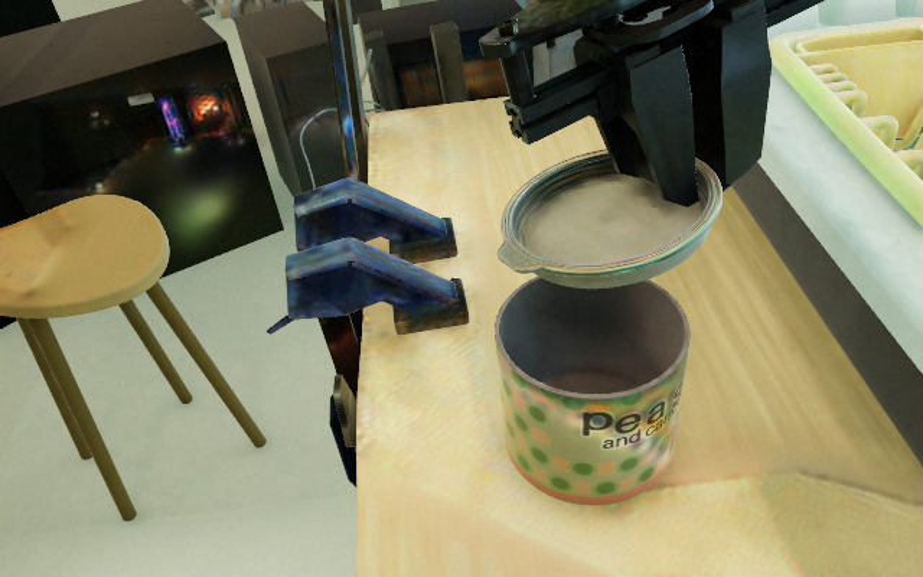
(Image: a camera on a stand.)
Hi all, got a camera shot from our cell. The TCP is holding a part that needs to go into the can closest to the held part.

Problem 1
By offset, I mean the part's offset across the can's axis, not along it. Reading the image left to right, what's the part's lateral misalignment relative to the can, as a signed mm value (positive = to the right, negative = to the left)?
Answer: +5.3 mm
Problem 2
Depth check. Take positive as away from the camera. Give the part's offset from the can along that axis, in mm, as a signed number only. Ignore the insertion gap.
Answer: +7.8
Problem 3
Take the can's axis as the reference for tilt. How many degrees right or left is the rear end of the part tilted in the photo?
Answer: 11° left.
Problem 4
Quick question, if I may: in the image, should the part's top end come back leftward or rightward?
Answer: It should come back 11° rightward.
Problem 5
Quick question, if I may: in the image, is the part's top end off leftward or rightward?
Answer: It is off 11° leftward.
